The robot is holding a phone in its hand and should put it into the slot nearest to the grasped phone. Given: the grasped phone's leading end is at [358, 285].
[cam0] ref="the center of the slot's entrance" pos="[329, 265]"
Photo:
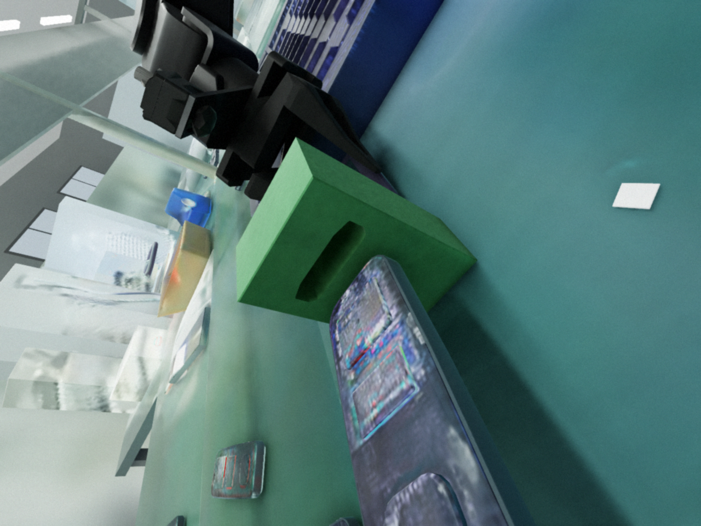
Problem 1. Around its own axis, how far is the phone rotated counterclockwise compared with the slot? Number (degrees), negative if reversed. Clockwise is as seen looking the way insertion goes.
1
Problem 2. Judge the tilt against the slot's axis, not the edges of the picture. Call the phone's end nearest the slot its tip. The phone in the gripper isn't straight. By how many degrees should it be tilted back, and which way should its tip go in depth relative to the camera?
5°, tip toward the camera
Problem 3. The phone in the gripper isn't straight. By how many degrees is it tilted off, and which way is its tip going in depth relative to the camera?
5°, tip away from the camera
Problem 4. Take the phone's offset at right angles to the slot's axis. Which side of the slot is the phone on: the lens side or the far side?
the far side
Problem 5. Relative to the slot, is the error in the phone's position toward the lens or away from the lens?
Away from the lens
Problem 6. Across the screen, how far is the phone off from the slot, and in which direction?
9.4 mm to the right
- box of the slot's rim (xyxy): [295, 221, 365, 302]
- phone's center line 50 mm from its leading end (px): [387, 375]
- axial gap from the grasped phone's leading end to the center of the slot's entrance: 7.9 mm
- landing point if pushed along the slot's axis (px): [354, 274]
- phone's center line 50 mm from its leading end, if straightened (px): [398, 378]
